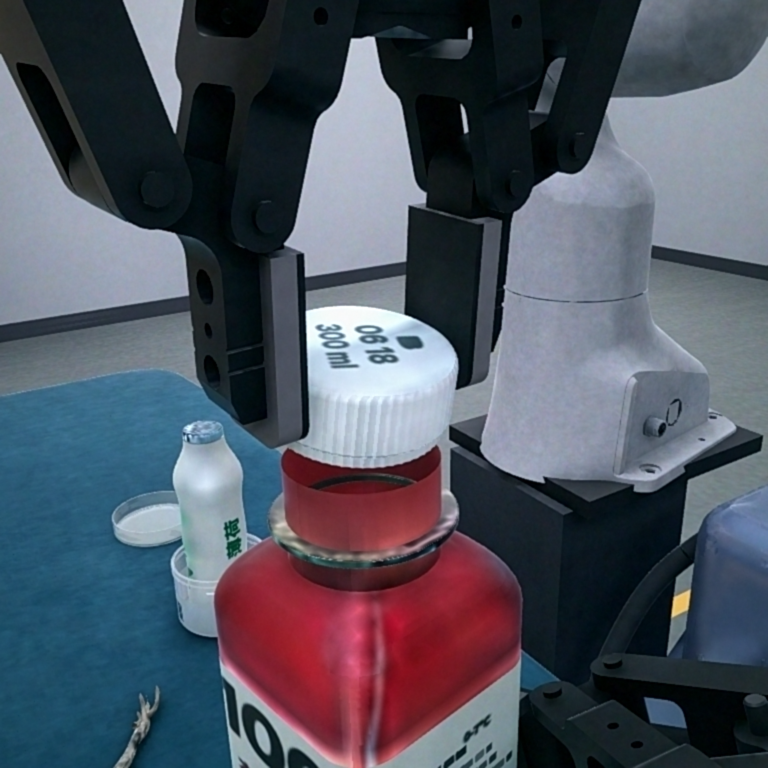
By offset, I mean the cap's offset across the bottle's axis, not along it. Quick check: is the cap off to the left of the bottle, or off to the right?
It's off to the left.
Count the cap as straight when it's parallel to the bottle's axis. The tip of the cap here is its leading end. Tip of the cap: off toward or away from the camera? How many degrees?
Away, 10°
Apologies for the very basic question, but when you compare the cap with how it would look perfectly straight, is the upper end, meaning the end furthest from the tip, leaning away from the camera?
No
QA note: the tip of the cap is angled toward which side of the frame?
Left
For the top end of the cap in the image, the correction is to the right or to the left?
left
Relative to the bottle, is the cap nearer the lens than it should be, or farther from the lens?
Farther
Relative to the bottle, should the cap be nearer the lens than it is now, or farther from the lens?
Nearer
